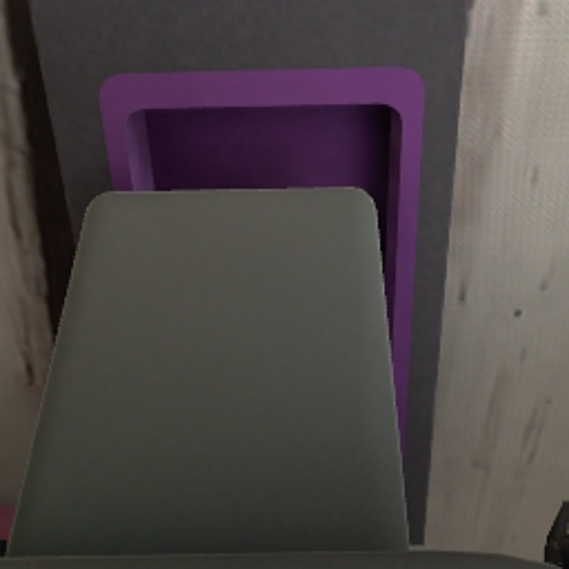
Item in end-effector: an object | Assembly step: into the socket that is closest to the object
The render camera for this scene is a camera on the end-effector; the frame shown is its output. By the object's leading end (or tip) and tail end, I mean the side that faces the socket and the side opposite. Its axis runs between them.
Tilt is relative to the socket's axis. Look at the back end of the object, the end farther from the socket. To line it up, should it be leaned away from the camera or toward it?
Toward it
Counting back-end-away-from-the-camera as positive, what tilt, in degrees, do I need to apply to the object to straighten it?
-10 degrees
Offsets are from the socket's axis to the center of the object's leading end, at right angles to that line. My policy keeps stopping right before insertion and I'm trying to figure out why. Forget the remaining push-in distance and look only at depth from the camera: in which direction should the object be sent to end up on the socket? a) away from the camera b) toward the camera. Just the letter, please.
a
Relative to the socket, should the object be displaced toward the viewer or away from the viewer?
Away from the viewer
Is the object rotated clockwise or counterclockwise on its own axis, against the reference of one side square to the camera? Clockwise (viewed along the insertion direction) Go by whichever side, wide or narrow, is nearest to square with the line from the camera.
counterclockwise
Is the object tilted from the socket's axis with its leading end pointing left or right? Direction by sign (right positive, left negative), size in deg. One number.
-1
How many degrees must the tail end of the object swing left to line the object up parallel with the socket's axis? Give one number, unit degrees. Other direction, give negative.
1
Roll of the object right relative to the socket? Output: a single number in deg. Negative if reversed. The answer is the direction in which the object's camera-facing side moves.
0
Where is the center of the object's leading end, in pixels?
(246, 354)
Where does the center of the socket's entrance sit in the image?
(271, 311)
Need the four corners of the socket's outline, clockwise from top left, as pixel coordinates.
(121, 109), (403, 103), (387, 466), (172, 469)
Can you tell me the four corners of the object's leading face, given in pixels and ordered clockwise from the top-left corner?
(90, 184), (371, 179), (357, 474), (159, 476)
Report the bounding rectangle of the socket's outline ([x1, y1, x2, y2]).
[121, 103, 403, 469]
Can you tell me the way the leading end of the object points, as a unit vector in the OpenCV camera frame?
[0.00, -0.67, 0.74]
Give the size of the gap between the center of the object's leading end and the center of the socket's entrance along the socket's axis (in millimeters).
11.6 mm
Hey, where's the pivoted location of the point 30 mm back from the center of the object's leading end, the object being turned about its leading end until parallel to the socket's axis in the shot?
(235, 533)
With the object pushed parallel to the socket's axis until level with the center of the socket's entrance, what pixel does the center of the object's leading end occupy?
(250, 302)
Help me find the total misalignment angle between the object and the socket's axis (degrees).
10°
